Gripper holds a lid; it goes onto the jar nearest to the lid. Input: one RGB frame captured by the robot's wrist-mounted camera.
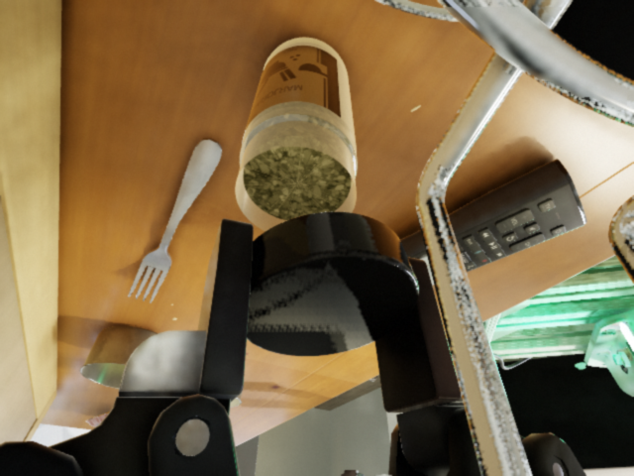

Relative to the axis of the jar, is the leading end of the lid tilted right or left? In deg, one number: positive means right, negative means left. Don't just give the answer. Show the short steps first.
Leading end at (321, 274)
10 mm back along its center line: (327, 305)
If it were straight, that would be at (321, 306)
The difference has a component of 5.9 px right
At about 4.0 px/mm, that's 5.9 / 4.0 = 1.5 mm
Its tail end leans asin(1.5 / 10) = 9° that way, so its leading end points left
So: -9

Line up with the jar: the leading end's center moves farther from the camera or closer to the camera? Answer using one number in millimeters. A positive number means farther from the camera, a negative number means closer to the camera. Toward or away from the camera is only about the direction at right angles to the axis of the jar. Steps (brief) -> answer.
Leading end at (321, 274), jar at (297, 183)
Gap along the axis ≈ 37.3 mm
Pushed straight on, it lands at (322, 185)
Its miss has a component of 0.8 px farther from the camera
Scale that way ≈ 2.29 px/mm
Offset = 0.8 / 2.29 = 0.3 mm
So: -0.3

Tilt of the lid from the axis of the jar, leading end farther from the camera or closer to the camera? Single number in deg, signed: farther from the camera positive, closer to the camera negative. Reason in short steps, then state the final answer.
Leading end at (321, 274)
10 mm back along its center line: (327, 305)
If it were straight, that would be at (321, 306)
The difference has a component of 0.9 px closer to the camera
At about 2.09 px/mm, that's 0.9 / 2.09 = 0.4 mm
Its tail end leans asin(0.4 / 10) = 2° that way, so its leading end points farther from the camera
So: 2
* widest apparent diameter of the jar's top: 108 px
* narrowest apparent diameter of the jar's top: 85 px
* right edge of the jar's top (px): (351, 186)
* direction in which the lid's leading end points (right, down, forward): [-0.14, -0.71, 0.69]
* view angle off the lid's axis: 53 degrees
